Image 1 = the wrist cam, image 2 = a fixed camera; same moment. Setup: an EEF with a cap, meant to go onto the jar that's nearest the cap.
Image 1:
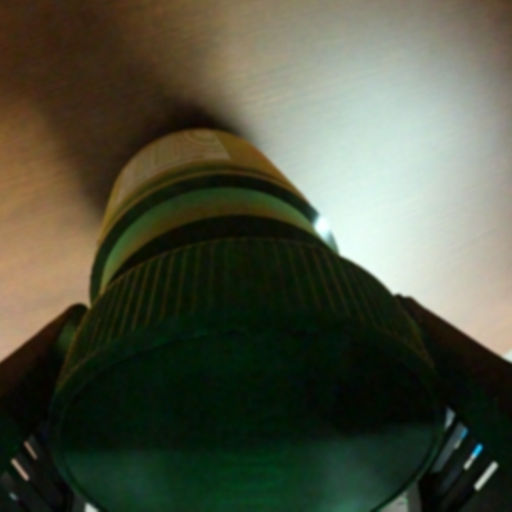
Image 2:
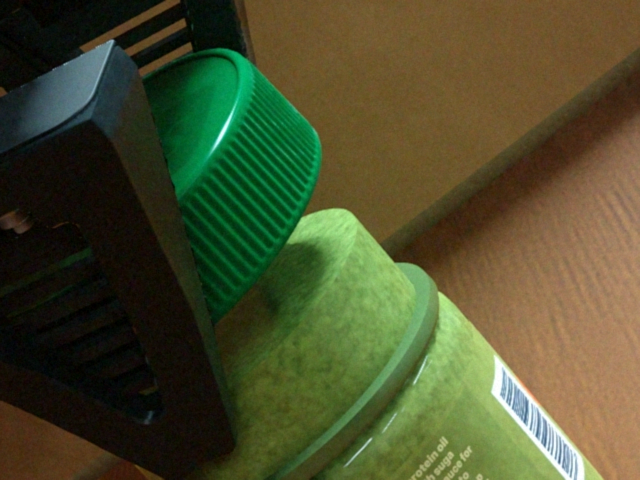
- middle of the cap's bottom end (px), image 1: (244, 390)
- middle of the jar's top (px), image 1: (231, 341)
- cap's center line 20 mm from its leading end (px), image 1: (250, 475)
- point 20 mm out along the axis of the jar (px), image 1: (248, 404)
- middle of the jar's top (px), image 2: (227, 320)
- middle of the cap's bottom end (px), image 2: (175, 256)
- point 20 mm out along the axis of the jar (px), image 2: (155, 240)
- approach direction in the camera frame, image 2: [0.62, 0.72, 0.30]
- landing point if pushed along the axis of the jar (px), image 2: (230, 317)
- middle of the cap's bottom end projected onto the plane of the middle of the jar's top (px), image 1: (232, 343)
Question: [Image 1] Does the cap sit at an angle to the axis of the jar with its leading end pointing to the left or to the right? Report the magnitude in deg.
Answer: right, 8°
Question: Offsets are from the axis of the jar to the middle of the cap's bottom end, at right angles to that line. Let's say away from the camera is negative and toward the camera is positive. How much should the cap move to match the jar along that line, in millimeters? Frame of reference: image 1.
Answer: +1 mm
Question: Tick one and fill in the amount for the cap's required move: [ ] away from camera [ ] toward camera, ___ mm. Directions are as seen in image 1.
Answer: Toward camera, 1 mm
